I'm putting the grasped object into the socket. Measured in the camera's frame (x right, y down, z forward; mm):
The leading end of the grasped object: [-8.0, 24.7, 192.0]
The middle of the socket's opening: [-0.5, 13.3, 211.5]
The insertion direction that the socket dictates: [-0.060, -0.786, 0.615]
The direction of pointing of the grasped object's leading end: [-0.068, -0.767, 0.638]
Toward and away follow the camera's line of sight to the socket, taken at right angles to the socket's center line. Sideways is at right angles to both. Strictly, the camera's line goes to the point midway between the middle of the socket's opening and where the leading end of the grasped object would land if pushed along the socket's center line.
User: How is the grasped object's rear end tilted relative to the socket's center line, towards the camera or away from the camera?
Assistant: towards
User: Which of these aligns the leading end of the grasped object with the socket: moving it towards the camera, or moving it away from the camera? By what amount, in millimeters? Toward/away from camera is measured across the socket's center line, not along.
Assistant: away, 8 mm
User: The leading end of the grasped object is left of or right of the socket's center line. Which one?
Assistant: left
